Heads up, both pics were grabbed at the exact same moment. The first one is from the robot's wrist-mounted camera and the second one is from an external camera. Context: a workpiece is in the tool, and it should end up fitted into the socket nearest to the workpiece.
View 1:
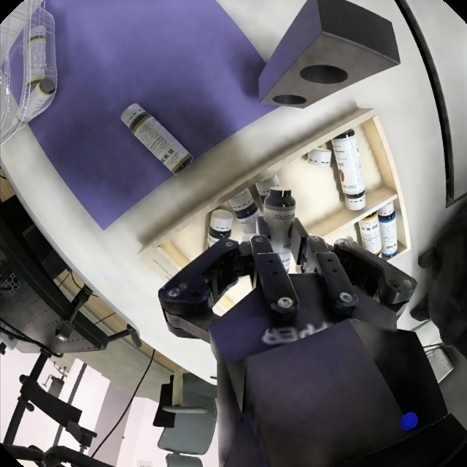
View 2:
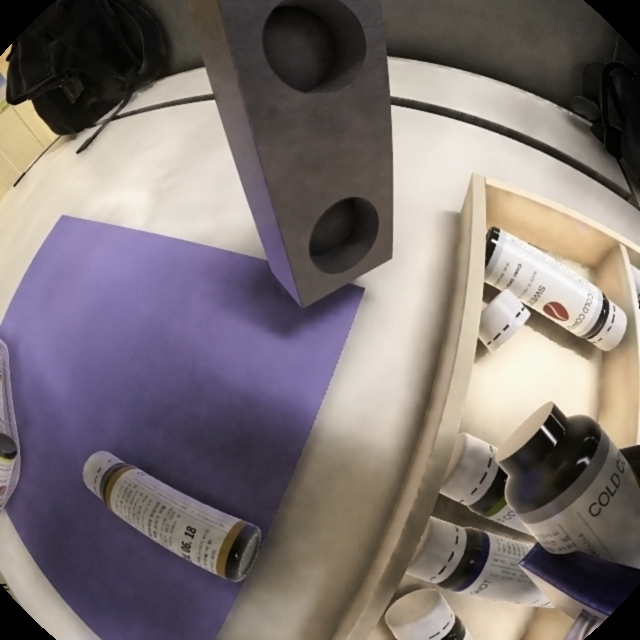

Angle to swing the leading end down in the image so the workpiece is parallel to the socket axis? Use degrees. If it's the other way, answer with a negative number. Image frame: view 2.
1
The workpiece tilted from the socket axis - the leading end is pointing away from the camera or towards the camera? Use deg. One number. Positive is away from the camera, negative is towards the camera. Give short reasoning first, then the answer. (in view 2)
Leading end at (524, 431)
20 mm back along its center line: (578, 495)
If it were straight, that would be at (580, 496)
The difference has a component of 2.6 px away from the camera
At about 1.85 px/mm, that's 2.6 / 1.85 = 1.4 mm
Its rear end leans asin(1.4 / 20) = 4° that way, so its leading end points towards the camera
So: -4
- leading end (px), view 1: (280, 188)
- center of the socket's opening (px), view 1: (289, 100)
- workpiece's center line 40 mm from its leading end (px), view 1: (277, 238)
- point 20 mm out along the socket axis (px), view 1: (289, 126)
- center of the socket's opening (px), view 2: (346, 237)
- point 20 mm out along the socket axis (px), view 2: (394, 273)
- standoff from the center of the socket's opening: 65.8 mm
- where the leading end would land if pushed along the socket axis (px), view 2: (335, 254)
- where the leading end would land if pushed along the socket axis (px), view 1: (282, 100)
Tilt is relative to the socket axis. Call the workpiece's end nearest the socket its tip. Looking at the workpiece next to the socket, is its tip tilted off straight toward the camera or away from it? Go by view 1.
Its tip is tilted off toward the camera.
